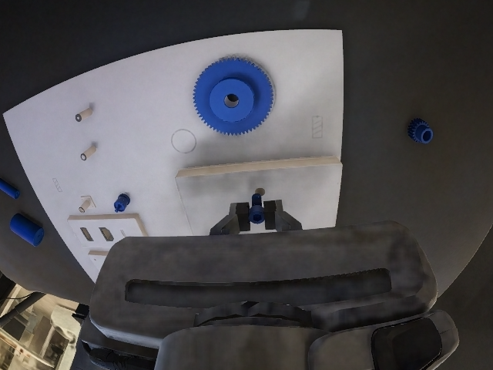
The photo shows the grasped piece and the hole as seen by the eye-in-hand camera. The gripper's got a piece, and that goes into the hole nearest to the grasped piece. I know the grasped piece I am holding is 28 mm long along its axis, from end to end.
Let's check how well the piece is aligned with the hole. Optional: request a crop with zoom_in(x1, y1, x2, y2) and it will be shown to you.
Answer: zoom_in(210, 150, 310, 250)
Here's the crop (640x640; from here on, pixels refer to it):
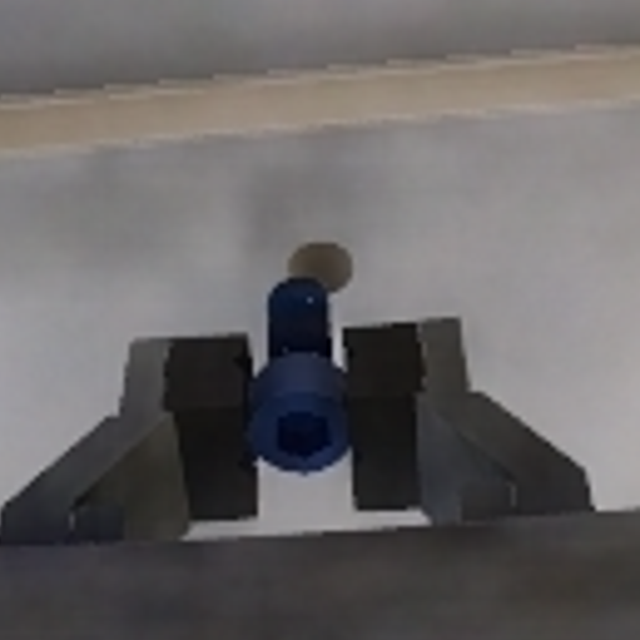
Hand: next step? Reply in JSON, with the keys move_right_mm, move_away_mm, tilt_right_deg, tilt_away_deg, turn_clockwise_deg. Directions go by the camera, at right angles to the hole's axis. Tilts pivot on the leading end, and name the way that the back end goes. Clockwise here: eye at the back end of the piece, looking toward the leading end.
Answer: {"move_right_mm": 3.1, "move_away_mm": 1.7, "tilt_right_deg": 1, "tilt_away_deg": 0, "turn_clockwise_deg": 0}
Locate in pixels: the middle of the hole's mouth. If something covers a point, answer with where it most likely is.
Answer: [320, 269]
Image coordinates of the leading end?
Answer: [298, 299]
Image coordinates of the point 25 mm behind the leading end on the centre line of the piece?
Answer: [297, 418]
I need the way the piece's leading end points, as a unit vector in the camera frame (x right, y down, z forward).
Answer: [0.04, -0.54, 0.84]
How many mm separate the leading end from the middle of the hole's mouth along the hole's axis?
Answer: 9.7 mm
